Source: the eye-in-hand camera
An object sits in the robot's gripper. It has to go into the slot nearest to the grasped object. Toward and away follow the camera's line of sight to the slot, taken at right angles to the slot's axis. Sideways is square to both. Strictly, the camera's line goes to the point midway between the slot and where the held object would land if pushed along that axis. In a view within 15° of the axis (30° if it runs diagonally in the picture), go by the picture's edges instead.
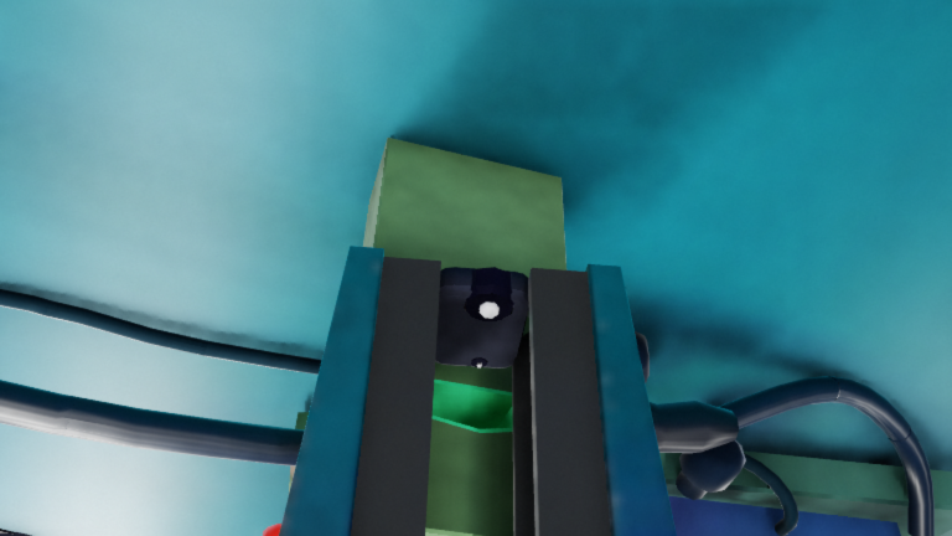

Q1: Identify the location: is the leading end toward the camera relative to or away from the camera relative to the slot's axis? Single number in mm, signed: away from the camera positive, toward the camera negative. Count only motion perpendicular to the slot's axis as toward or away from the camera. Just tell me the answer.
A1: +4.0
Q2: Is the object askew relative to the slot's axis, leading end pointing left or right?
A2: Right
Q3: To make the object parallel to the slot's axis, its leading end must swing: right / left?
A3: Left
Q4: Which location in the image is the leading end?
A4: (471, 358)
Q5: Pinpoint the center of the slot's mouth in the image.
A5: (472, 408)
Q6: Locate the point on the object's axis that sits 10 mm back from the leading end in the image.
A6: (478, 319)
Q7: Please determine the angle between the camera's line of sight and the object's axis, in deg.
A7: 33.6
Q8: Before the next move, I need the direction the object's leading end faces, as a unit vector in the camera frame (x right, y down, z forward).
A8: [-0.10, 0.63, 0.77]
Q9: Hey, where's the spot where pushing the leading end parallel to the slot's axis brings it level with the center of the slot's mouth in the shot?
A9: (461, 376)
